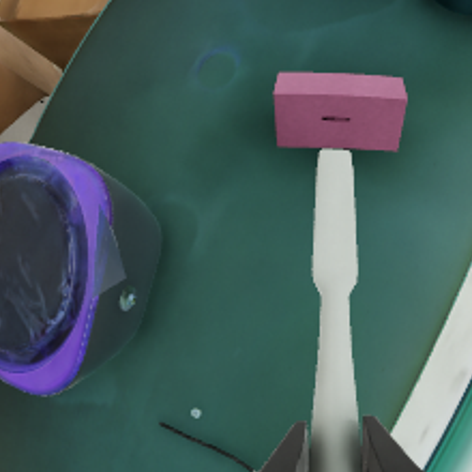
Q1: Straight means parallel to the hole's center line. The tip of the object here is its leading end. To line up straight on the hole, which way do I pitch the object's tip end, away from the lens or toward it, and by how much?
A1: Toward the lens, 9°

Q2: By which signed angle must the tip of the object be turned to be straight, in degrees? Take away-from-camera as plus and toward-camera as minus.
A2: -9°

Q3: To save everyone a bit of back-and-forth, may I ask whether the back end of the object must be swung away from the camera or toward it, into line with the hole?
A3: Away
